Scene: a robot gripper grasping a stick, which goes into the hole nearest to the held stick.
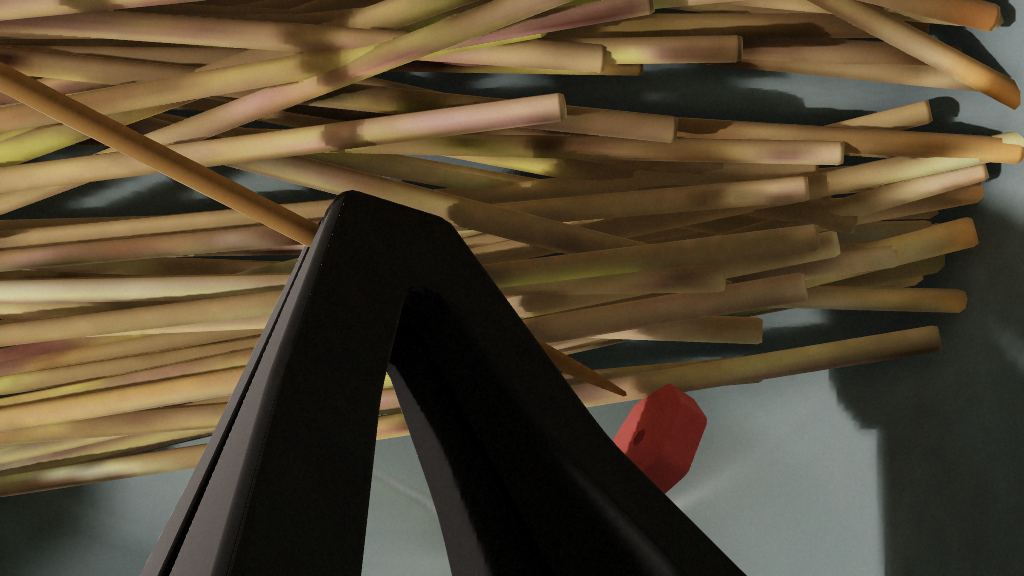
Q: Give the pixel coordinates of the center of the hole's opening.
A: (639, 437)

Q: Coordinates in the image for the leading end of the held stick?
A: (626, 395)

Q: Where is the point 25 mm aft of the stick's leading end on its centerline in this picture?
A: (449, 304)

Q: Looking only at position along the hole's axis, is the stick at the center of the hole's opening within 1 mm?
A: No

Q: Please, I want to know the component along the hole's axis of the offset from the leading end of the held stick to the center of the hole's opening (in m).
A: 0.0030

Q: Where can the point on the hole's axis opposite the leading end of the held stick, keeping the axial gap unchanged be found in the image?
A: (619, 423)

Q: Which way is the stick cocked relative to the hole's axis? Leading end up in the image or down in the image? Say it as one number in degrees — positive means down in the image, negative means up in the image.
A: -6

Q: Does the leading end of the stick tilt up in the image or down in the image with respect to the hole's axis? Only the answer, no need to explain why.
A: Up

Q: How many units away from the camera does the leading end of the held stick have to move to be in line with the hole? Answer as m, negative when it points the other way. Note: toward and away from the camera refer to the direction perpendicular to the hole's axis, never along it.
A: -0.0031

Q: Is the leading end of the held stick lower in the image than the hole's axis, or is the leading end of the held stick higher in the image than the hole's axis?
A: Higher

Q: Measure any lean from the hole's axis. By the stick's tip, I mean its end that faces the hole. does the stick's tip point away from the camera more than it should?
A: yes

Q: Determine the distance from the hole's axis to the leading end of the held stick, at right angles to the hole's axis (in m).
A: 0.0045
